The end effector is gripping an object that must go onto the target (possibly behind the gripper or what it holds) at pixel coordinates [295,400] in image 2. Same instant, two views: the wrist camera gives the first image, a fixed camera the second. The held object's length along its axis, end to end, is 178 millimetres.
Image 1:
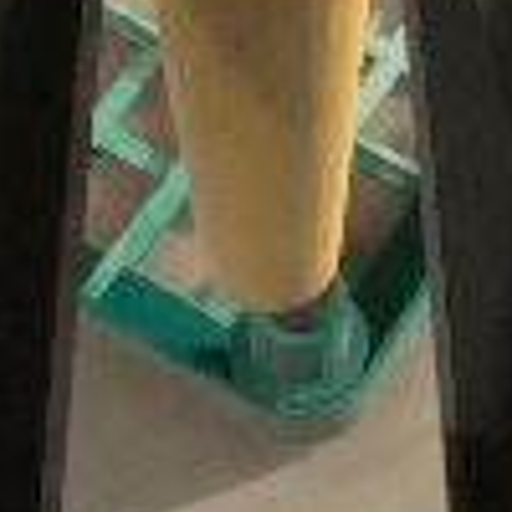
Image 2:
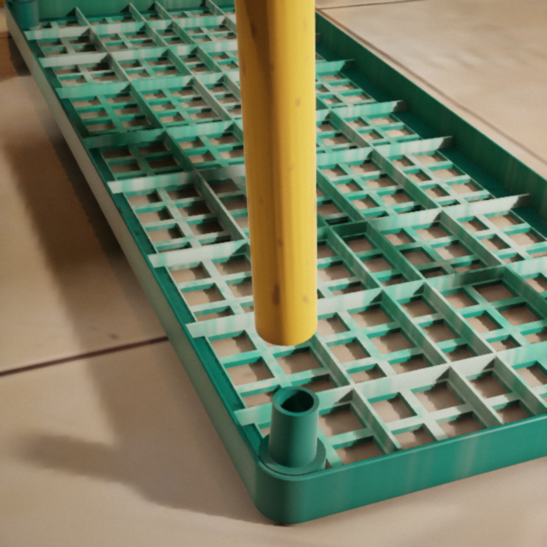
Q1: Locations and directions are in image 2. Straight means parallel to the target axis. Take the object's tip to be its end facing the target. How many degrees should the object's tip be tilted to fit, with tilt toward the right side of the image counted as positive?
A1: -4°

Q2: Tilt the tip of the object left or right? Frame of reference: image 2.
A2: Left

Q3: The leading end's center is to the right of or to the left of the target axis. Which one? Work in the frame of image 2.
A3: left

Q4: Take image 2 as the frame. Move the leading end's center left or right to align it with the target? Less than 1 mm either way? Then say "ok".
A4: right

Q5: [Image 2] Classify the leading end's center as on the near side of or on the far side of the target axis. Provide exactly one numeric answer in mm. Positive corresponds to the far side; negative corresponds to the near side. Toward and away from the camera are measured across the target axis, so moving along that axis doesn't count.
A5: 0

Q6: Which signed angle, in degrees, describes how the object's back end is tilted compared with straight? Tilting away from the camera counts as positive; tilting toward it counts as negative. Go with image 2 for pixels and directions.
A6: -7°

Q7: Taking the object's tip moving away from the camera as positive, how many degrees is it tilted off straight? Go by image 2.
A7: 7°

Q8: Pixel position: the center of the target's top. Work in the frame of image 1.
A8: [299, 299]

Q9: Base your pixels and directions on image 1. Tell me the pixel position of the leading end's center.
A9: [270, 247]

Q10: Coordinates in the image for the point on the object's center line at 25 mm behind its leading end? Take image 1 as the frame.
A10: [268, 205]

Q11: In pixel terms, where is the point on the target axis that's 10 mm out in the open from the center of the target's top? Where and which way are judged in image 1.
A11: [299, 278]

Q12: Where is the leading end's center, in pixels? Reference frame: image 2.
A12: [286, 324]

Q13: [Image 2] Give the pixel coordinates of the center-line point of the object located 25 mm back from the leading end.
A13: [283, 262]

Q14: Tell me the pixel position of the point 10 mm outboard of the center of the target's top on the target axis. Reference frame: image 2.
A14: [297, 376]

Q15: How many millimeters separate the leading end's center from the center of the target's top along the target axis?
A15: 30 mm

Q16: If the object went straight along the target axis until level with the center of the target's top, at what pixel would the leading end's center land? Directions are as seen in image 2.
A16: [281, 399]

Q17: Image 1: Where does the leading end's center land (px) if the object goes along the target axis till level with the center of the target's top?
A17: [273, 314]

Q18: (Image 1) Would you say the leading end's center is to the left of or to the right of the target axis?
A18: left

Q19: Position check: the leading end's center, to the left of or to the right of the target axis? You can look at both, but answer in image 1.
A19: left
